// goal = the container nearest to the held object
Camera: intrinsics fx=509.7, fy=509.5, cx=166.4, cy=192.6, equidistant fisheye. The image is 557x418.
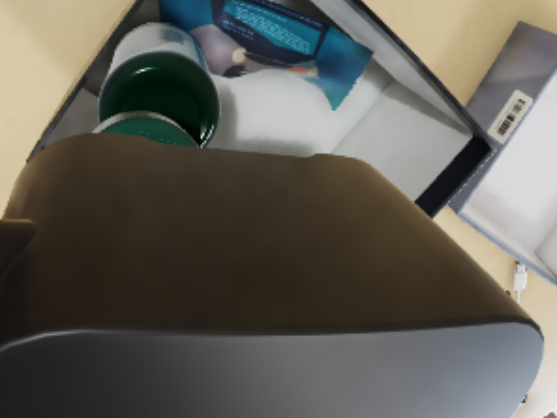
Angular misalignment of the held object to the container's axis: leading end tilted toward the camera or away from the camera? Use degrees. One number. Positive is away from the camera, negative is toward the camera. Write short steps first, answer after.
Leading end at (137, 170)
10 mm back along its center line: (140, 177)
If it were straight, that would be at (136, 183)
The difference has a component of 5.8 px toward the camera
At about 2.88 px/mm, that's 5.8 / 2.88 = 2.0 mm
Its rear end leans asin(2.0 / 10) = 12° that way, so its leading end points away from the camera
Final answer: 12

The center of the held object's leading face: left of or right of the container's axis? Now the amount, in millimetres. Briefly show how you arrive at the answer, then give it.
Leading end at (137, 170), container at (158, 136)
Gap along the axis ≈ 20.2 mm
Pushed straight on, it lands at (140, 146)
Its miss has a component of 18.0 px left
Scale that way ≈ 2.76 px/mm
Offset = 18.0 / 2.76 = 6.5 mm
Final answer: Left, 6.5 mm

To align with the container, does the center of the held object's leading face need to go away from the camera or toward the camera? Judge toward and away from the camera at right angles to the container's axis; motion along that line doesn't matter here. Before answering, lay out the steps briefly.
Leading end at (137, 170), container at (158, 136)
Gap along the axis ≈ 20.2 mm
Pushed straight on, it lands at (140, 146)
Its miss has a component of 11.0 px away from the camera
Scale that way ≈ 2.55 px/mm
Offset = 11.0 / 2.55 = 4.3 mm
Final answer: Toward

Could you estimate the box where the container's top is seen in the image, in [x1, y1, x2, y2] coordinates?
[115, 95, 201, 174]

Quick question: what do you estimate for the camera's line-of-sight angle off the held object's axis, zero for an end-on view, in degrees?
15 deg

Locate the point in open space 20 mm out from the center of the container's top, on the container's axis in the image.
(158, 158)

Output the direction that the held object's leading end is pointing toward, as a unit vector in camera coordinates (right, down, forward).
[-0.13, -0.29, 0.95]

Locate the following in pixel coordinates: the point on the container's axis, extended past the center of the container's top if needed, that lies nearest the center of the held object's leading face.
(158, 159)
